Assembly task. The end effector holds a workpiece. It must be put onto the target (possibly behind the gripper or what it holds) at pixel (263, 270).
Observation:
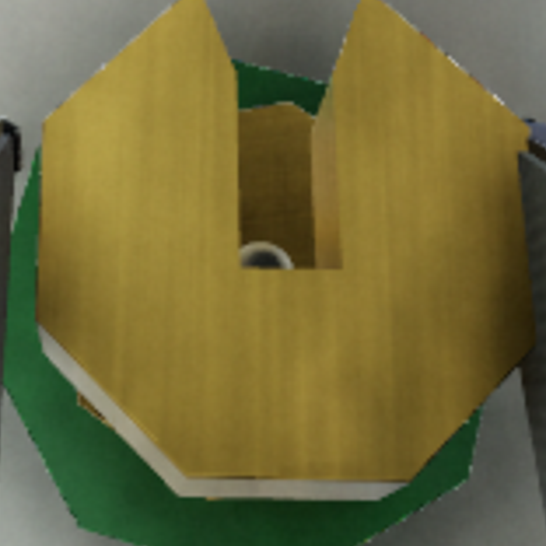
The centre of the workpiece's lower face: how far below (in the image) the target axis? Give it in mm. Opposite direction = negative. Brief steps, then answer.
Bottom at (270, 265), target at (263, 270)
Gap along the axis ≈ 3.4 mm
Pushed straight on, it lands at (268, 270)
Its miss has a component of 0.8 px toward the bottom of the picture
Scale that way ≈ 12.09 px/mm
Offset = 0.8 / 12.09 = 0.1 mm
Final answer: 0.1
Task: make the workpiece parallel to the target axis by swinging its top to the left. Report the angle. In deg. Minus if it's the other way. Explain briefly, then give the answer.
Bottom at (270, 265)
10 mm back along its center line: (284, 231)
If it were straight, that would be at (280, 248)
The difference has a component of 4.9 px to the right
At about 13.67 px/mm, that's 4.9 / 13.67 = 0.4 mm
Its top leans asin(0.4 / 10) = 2° that way, so its bottom points to the left
Final answer: 2
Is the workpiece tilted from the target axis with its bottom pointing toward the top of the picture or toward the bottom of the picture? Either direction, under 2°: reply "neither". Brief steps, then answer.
Bottom at (270, 265)
10 mm back along its center line: (284, 231)
If it were straight, that would be at (280, 248)
The difference has a component of 17.1 px toward the top of the picture
At about 13.56 px/mm, that's 17.1 / 13.56 = 1.3 mm
Its top leans asin(1.3 / 10) = 7° that way, so its bottom points toward the bottom of the picture
Final answer: Down
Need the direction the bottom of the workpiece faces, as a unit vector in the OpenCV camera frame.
[0.02, 0.38, 0.92]
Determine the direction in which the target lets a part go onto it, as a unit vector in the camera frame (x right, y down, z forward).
[0.05, 0.27, 0.96]
